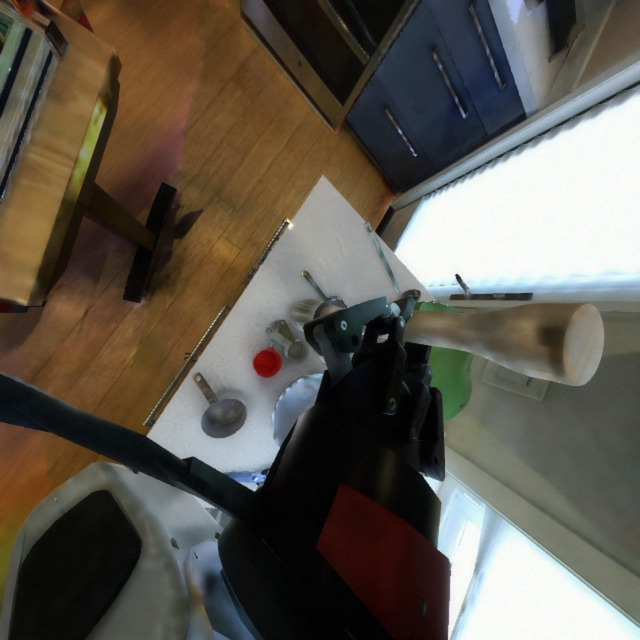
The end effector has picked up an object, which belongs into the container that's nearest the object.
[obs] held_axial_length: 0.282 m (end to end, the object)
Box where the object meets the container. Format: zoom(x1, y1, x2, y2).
zoom(290, 270, 390, 370)
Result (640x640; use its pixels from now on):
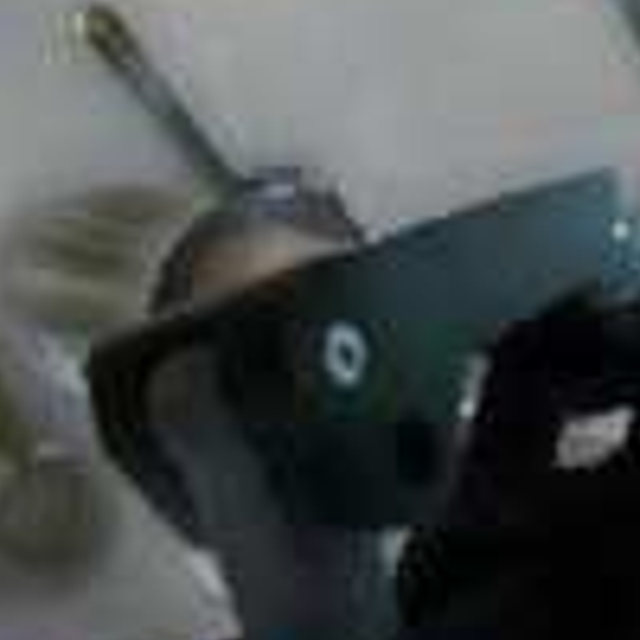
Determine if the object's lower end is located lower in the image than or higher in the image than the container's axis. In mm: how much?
Higher, 6.6 mm
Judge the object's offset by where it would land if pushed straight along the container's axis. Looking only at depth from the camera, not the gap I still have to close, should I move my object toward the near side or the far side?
Toward the far side.
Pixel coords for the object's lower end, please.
(260, 299)
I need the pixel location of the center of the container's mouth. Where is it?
(274, 326)
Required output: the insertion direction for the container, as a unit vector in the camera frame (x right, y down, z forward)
[-0.42, -0.10, 0.90]
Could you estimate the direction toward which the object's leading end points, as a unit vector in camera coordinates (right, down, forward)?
[-0.34, -0.06, 0.94]
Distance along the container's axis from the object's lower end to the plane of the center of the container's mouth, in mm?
Hard to tell at this size: about 0 to 34 mm. A closer look would settle it.
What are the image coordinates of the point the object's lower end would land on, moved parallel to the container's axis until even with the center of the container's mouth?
(253, 298)
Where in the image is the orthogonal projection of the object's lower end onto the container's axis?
(281, 327)
